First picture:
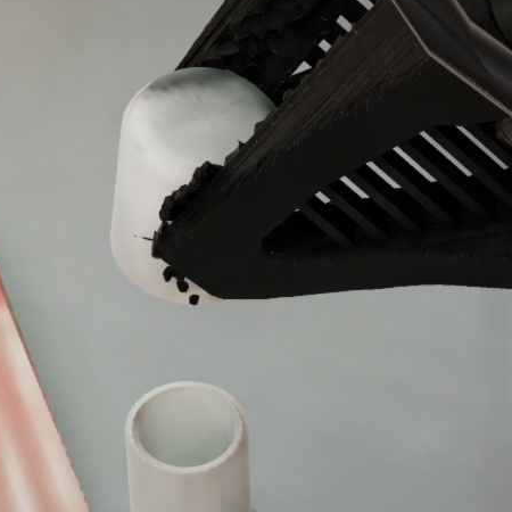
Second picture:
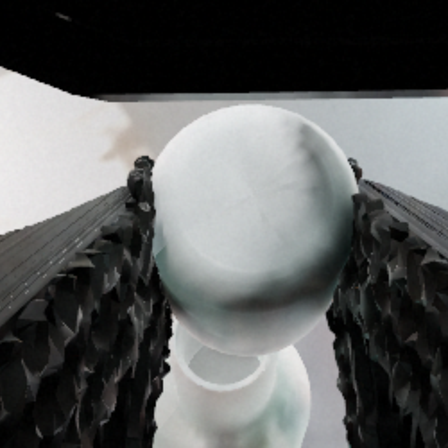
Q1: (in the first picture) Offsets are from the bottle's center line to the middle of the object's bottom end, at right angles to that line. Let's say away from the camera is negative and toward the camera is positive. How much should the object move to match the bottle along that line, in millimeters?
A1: +3.4 mm
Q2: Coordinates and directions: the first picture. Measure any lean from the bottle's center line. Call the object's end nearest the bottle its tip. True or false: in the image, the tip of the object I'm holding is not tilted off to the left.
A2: False
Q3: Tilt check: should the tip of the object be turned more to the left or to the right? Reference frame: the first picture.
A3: right
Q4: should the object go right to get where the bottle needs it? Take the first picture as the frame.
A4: no
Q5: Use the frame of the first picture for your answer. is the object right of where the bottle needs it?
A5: yes
